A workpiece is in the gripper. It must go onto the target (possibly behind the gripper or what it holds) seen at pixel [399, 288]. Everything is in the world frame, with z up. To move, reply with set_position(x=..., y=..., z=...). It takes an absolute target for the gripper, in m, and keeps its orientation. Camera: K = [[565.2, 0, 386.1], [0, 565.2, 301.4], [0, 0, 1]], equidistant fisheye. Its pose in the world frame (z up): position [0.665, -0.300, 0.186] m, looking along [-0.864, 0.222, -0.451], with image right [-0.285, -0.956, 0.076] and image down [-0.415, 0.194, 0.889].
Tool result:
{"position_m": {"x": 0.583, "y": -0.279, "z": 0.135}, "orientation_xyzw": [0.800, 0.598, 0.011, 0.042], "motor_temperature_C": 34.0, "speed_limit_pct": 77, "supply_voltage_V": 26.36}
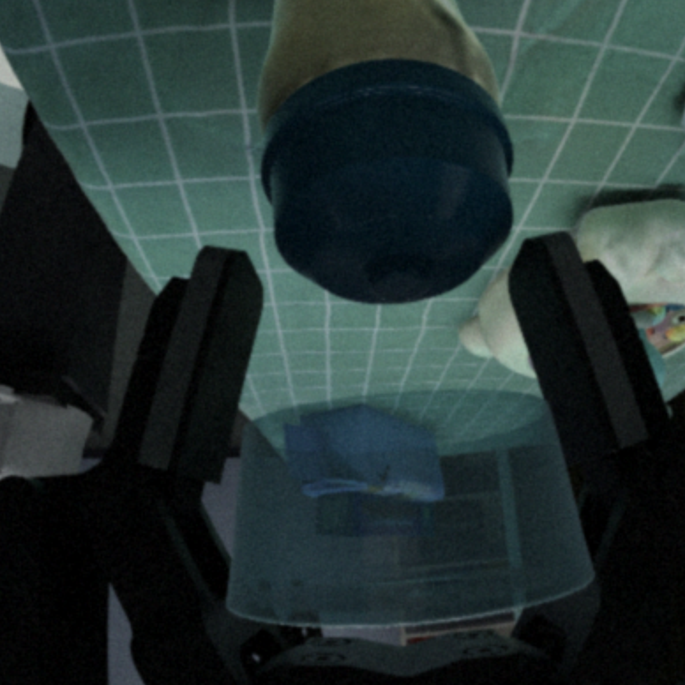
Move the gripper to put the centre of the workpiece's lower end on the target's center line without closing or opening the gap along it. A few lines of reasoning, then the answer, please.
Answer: Now at {"x": 0.583, "y": -0.279, "z": 0.135}
Move by {"x": 0.002, "y": -0.003, "z": 0.000}
x: 0.583 + 0.002 = 0.585
y: -0.279 - 0.003 = -0.282
z: 0.135 + 0.000 = 0.135
=> set_position(x=0.585, y=-0.282, z=0.135)
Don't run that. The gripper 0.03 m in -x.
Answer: set_position(x=0.553, y=-0.279, z=0.135)
